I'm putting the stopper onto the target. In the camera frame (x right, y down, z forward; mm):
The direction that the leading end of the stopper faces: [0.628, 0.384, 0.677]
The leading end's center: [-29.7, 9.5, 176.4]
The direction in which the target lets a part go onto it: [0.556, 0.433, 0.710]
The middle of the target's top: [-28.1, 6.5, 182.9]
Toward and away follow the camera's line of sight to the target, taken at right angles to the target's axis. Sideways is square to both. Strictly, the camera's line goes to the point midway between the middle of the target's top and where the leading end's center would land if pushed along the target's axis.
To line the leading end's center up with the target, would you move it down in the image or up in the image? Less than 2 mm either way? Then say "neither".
up
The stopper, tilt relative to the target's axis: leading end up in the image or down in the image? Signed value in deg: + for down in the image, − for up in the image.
-4
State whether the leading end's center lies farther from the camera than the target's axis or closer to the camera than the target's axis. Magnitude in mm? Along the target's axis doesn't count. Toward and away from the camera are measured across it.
closer, 4.3 mm
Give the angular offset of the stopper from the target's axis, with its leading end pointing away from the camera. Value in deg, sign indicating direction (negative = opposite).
-3
